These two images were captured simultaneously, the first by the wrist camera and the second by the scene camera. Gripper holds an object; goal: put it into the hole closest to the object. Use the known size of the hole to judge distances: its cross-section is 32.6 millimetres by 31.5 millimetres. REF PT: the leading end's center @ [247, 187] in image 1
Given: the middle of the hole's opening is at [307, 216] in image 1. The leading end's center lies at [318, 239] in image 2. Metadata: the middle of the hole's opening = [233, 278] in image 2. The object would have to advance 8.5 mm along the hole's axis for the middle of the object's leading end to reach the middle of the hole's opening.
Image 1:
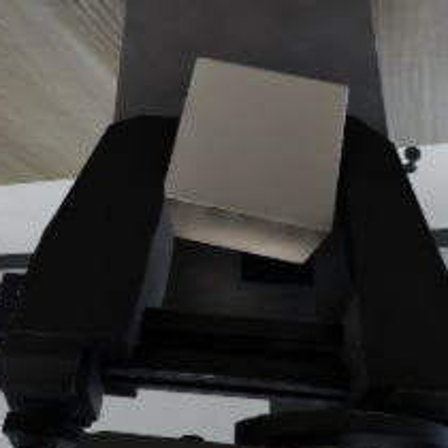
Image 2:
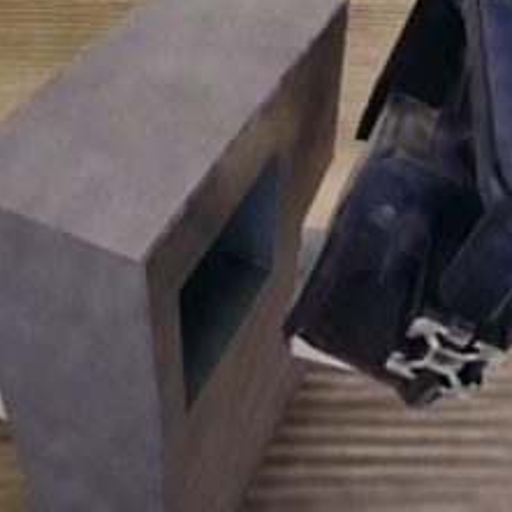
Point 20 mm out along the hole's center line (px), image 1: [336, 190]
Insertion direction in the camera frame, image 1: [-0.16, 0.47, 0.87]
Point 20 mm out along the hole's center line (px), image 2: [345, 322]
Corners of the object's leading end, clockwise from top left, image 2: [343, 133], [331, 252], [290, 356], [301, 222]
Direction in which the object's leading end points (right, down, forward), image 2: [-0.97, -0.18, 0.18]
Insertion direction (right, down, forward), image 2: [-0.92, -0.28, 0.26]
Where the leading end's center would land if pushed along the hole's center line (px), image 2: [275, 223]
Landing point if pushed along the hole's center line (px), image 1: [239, 198]
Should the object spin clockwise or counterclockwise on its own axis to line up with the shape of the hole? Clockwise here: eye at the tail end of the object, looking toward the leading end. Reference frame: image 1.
Counterclockwise
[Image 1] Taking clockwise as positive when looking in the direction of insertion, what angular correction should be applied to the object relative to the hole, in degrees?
-10.6°
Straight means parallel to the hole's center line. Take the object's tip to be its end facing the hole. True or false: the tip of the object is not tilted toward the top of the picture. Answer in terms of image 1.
False
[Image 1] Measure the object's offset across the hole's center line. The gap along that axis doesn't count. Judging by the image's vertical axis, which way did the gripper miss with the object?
Up
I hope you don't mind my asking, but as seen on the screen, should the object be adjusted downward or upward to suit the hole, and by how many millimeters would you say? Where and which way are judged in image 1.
Downward, 3.5 mm
